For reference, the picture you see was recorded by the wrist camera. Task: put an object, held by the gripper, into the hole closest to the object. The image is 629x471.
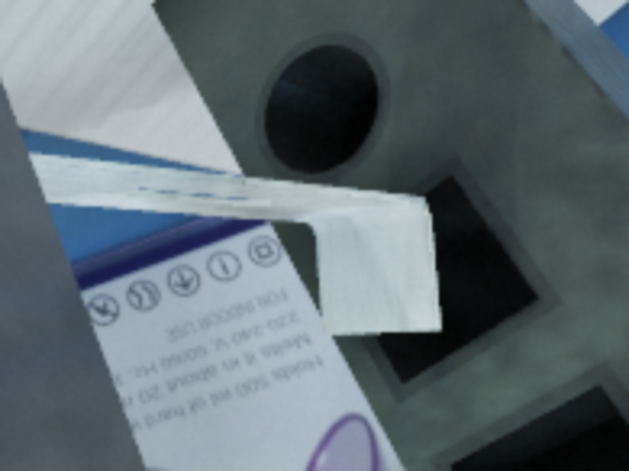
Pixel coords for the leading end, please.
[375, 269]
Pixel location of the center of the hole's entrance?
[426, 279]
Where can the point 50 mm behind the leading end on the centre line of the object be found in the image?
[89, 257]
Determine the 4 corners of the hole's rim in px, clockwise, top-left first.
[333, 264], [451, 173], [539, 298], [402, 384]
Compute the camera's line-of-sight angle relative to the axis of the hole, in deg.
29°
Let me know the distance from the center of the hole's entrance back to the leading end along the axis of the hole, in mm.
13 mm
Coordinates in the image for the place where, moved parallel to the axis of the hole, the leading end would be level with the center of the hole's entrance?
[422, 278]
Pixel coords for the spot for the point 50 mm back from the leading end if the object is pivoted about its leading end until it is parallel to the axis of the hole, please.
[123, 222]
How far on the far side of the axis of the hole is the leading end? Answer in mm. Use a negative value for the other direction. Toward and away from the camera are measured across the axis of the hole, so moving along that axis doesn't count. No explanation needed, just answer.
1
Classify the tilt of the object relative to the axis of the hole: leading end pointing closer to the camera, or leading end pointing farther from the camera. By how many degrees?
Closer, 6°
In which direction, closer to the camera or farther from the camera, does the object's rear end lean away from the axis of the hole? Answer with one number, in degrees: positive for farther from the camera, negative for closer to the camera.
6
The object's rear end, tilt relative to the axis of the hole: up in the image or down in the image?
Down
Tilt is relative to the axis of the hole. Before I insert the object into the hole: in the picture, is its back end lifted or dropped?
Dropped
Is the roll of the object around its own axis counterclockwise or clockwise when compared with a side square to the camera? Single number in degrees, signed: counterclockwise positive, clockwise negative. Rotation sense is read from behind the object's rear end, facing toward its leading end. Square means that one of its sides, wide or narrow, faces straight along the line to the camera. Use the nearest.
8
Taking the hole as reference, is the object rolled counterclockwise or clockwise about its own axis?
Clockwise
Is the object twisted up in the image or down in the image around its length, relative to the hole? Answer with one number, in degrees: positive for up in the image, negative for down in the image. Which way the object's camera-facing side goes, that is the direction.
-30
